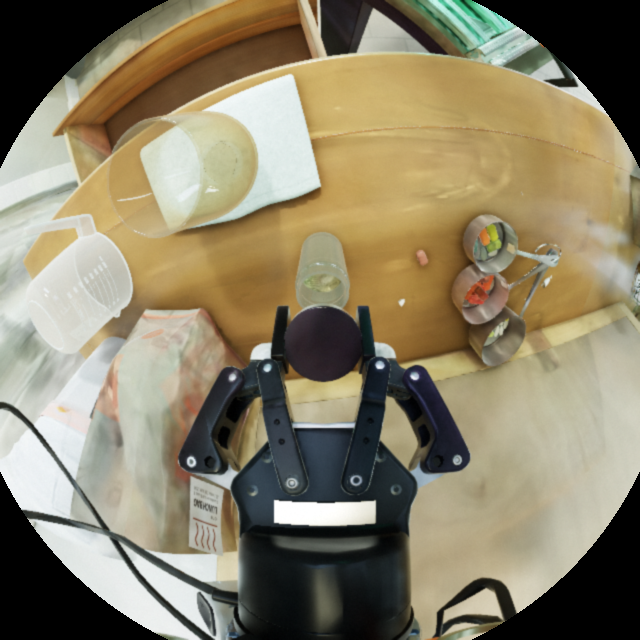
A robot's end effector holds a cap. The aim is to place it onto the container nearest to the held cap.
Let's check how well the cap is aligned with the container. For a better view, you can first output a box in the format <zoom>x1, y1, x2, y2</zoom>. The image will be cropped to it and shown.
<zoom>240, 220, 410, 390</zoom>
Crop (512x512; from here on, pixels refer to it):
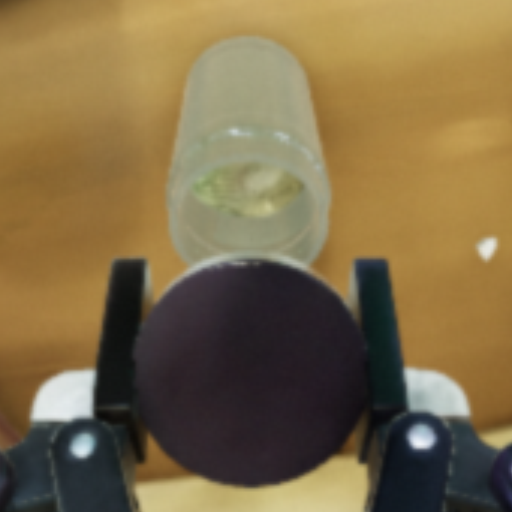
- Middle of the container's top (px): [248, 225]
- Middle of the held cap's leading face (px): [250, 362]
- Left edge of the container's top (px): [168, 226]
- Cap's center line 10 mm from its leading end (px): [250, 376]
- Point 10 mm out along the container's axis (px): [248, 248]
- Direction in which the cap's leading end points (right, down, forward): [0.02, -0.19, 0.98]
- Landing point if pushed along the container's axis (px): [249, 242]

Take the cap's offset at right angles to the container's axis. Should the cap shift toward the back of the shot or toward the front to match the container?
Toward the front

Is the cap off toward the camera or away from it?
away

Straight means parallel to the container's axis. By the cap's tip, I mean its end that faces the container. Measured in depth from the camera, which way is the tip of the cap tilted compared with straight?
Away from the camera

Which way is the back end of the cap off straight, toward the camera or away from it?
Toward the camera, by 27°.
